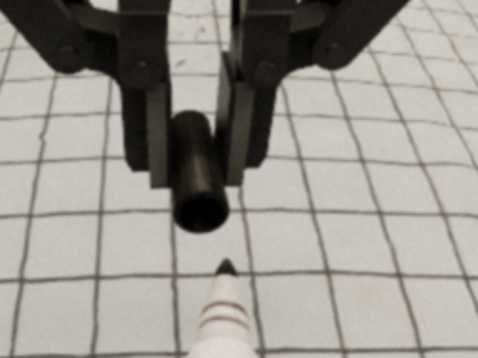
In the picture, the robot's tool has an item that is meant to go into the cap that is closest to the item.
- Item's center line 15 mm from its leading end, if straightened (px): [234, 305]
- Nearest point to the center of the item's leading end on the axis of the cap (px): [211, 281]
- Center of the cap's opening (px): [201, 214]

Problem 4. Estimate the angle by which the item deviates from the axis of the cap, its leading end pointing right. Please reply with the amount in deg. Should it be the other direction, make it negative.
8.3

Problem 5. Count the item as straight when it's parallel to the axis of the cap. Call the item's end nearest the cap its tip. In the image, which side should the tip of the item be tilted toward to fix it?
Left
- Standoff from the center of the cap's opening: 25.9 mm

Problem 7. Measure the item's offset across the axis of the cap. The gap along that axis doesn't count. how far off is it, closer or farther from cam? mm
closer, 7.2 mm
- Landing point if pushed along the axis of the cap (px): [215, 192]

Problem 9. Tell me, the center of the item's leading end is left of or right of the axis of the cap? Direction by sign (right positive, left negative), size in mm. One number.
4.7
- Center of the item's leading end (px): [226, 260]
